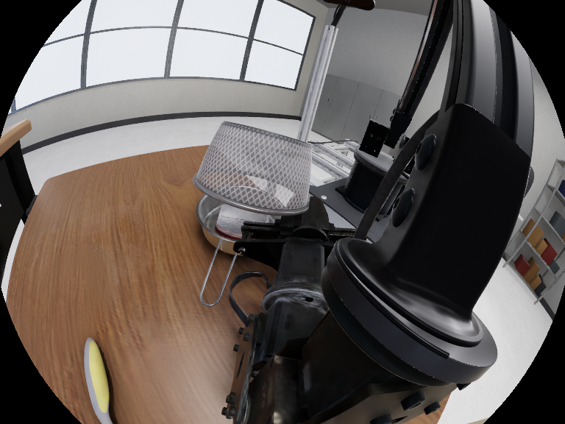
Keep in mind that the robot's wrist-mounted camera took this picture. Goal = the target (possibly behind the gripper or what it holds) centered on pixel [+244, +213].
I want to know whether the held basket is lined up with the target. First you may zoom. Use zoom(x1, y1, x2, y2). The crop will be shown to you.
zoom(150, 80, 340, 270)
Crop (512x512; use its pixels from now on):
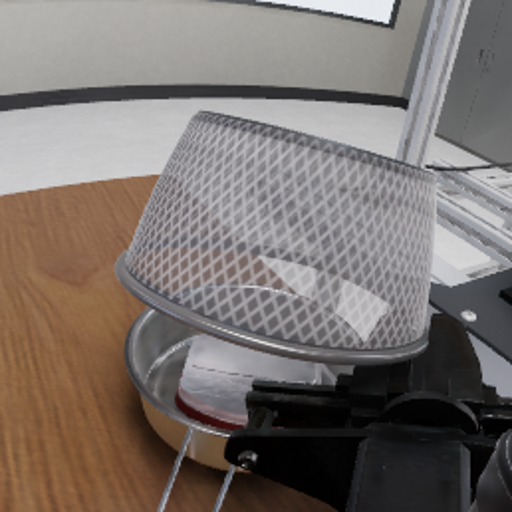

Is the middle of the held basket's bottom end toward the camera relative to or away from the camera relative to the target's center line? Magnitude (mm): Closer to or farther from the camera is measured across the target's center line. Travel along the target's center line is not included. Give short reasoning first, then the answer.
Bottom at (275, 295), target at (255, 358)
Gap along the axis ≈ 32.2 mm
Pushed straight on, it lands at (264, 366)
Its miss has a component of 7.2 px toward the camera
Scale that way ≈ 1.61 px/mm
Offset = 7.2 / 1.61 = 4.5 mm
Answer: Toward, 4.5 mm

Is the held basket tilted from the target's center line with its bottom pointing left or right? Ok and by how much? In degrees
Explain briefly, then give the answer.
Bottom at (275, 295)
50 mm back along its center line: (313, 155)
If it were straight, that would be at (299, 158)
The difference has a component of 13.7 px right
At about 3.14 px/mm, that's 13.7 / 3.14 = 4.4 mm
Its back end leans asin(4.4 / 50) = 5° that way, so its bottom points left
Answer: Left, 5°

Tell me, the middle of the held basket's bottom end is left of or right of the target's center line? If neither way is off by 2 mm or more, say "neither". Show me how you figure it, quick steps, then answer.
Bottom at (275, 295), target at (255, 358)
Gap along the axis ≈ 32.2 mm
Pushed straight on, it lands at (264, 366)
Its miss has a component of 10.1 px right
Scale that way ≈ 2.58 px/mm
Offset = 10.1 / 2.58 = 3.9 mm
Answer: Right

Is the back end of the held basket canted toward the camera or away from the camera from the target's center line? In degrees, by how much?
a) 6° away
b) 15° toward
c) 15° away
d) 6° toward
c

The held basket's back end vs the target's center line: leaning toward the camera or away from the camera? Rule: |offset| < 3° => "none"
Away
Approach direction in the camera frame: [-0.22, 0.78, 0.58]
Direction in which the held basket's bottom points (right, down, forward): [-0.28, 0.90, 0.34]
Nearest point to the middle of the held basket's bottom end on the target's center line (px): (265, 287)
